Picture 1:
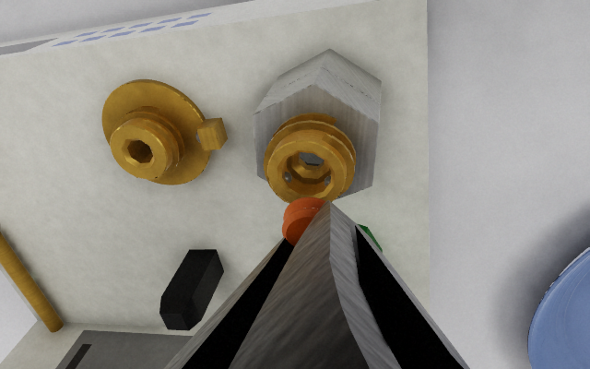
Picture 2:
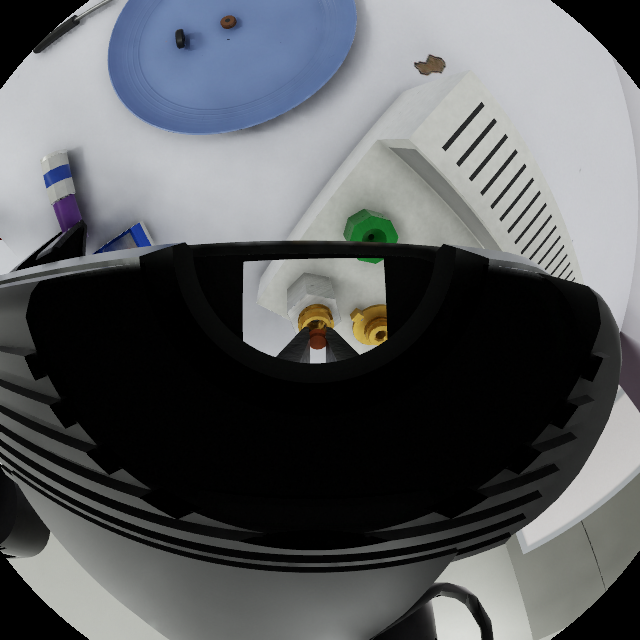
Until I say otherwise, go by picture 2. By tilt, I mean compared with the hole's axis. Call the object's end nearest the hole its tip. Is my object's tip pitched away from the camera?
Yes.
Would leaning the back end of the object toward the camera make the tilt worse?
Yes
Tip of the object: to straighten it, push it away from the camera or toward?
Toward
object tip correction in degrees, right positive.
-4
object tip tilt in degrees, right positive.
4
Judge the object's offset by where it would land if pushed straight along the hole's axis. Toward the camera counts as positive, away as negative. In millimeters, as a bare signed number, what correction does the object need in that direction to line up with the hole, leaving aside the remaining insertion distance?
-4
